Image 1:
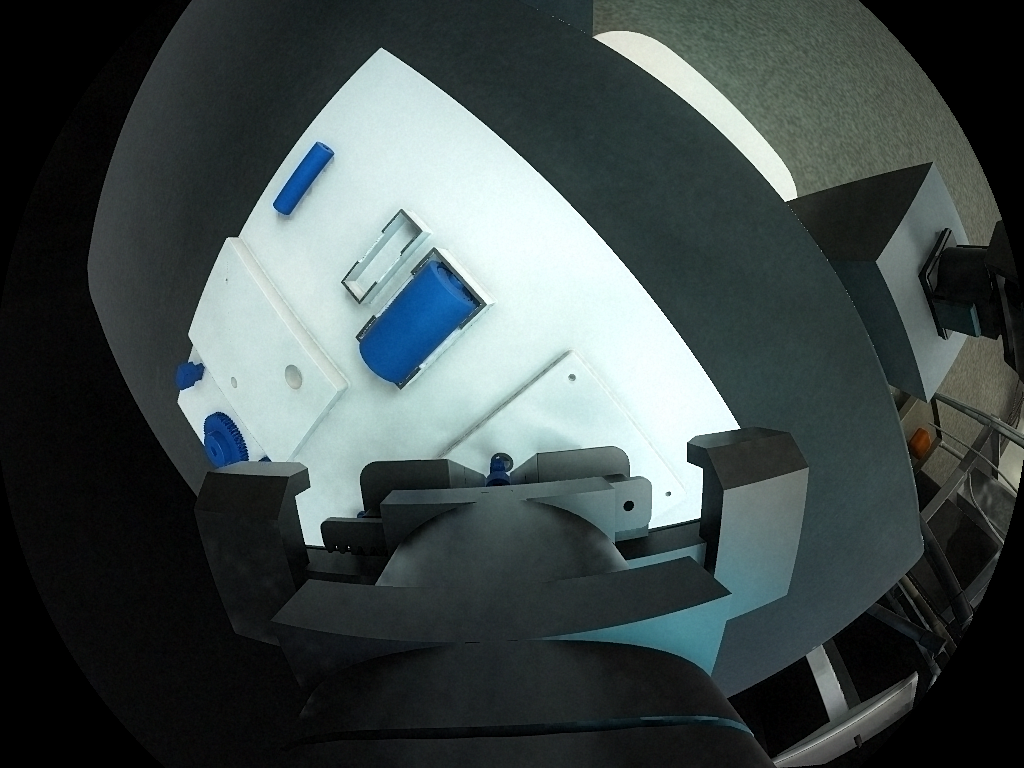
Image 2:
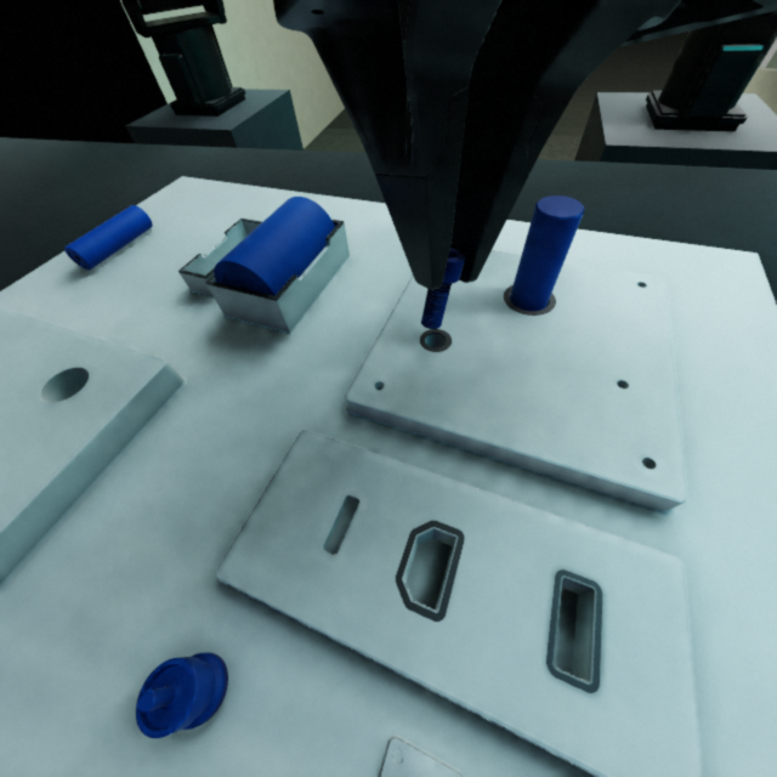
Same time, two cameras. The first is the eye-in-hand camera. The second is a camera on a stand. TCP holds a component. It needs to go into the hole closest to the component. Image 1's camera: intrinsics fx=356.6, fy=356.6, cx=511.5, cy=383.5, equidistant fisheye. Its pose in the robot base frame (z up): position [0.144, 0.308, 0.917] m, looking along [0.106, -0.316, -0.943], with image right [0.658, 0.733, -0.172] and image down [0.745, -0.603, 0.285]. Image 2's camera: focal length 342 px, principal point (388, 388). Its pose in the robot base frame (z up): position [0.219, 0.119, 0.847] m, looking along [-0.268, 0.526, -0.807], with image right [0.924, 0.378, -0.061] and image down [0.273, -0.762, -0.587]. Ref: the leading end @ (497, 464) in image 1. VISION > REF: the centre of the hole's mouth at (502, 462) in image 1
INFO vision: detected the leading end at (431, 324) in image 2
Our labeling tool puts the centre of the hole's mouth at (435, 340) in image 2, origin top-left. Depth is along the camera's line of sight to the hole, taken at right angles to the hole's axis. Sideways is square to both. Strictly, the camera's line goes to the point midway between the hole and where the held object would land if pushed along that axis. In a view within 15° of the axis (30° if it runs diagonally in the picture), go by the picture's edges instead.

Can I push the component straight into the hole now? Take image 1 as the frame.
Not yet. Tilt the component's back end 10° to the left and 9° further from the camera, pivoting on its leading end. Move the component 1.8 mm to the right and 2.1 mm further from the camera. Then guide it straight in.
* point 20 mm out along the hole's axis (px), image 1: (494, 481)
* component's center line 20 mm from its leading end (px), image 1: (498, 481)
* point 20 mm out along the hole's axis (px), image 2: (438, 301)
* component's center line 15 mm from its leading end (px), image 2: (438, 289)
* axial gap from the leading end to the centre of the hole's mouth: 7.3 mm
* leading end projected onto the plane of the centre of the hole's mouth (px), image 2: (430, 337)
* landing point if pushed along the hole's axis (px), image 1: (500, 458)
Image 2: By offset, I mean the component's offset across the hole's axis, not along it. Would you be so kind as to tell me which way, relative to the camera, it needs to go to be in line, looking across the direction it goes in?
Toward the camera
